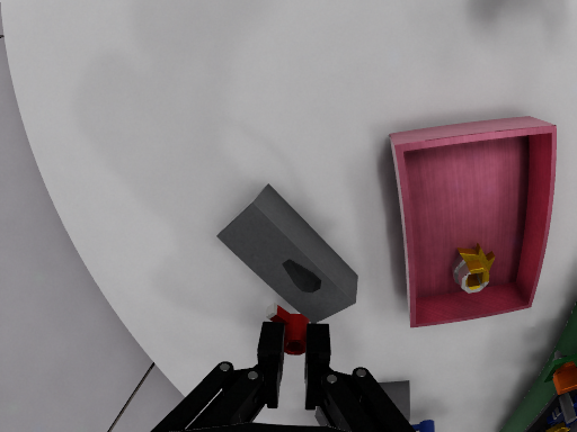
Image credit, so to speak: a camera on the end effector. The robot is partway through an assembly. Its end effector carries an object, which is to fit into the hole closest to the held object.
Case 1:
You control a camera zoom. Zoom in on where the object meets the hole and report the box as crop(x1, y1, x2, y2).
crop(220, 220, 350, 350)
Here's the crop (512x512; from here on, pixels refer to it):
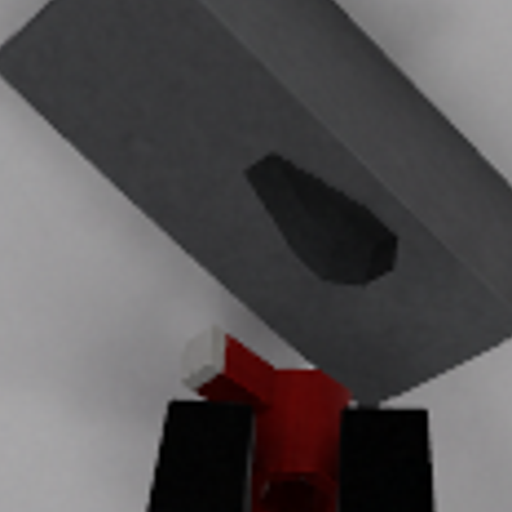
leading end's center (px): (268, 381)
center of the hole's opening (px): (319, 221)
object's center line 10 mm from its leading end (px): (262, 450)
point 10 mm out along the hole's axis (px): (302, 272)
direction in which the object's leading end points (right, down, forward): [0.06, -0.47, 0.88]
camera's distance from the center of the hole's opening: 14.7 cm

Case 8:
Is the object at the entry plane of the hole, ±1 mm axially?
no
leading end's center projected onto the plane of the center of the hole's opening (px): (315, 240)

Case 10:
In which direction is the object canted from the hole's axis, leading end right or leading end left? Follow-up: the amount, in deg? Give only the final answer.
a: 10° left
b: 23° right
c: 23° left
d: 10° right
a

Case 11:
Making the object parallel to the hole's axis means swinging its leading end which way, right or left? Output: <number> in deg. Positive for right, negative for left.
10

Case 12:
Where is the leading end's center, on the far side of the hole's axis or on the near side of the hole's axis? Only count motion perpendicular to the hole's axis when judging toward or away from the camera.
far side
